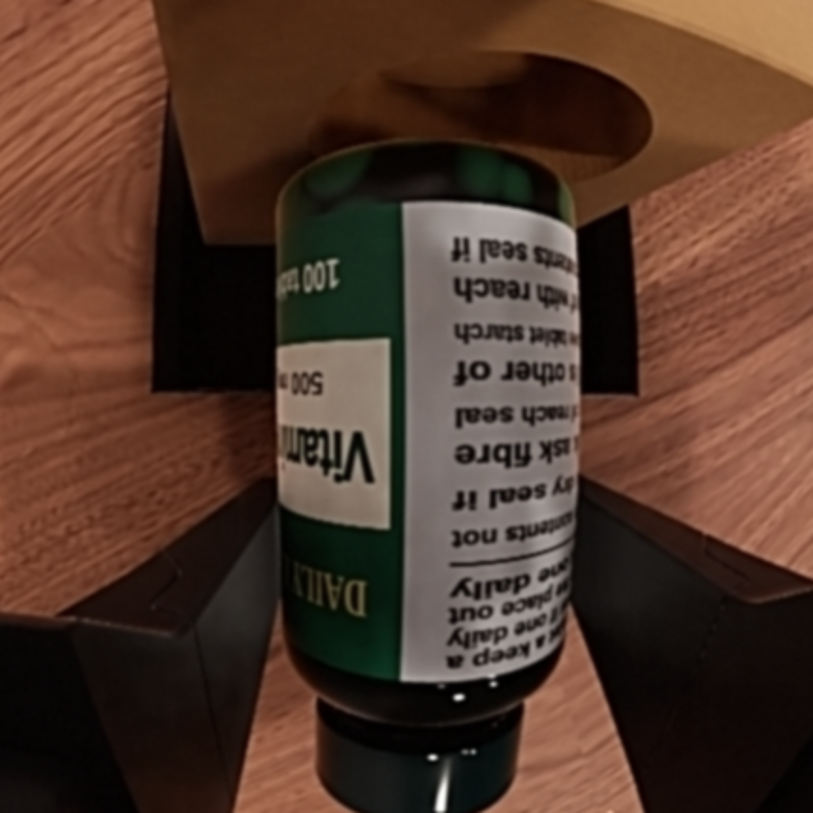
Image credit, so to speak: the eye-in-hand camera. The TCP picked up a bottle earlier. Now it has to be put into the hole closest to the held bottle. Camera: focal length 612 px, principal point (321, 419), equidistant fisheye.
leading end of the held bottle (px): (423, 182)
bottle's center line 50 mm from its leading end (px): (428, 480)
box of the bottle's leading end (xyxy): [288, 131, 557, 217]
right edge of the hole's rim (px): (646, 144)
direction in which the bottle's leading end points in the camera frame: [-0.01, -1.00, -0.06]
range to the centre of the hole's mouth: 9.2 cm
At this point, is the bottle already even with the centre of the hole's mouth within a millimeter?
yes
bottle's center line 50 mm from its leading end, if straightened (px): (428, 481)
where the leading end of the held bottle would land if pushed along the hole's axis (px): (423, 178)
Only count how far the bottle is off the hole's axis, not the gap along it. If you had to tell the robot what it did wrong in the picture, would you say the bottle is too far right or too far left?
I'd say it's too far left.
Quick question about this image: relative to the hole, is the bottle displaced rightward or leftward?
It's displaced leftward.
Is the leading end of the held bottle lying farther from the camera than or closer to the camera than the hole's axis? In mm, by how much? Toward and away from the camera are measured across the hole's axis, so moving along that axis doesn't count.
farther, 15 mm
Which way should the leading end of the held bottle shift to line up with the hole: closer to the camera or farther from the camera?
closer
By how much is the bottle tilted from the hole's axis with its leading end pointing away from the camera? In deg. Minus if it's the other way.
-2
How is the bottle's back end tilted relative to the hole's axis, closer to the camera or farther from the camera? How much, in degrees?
farther, 2°
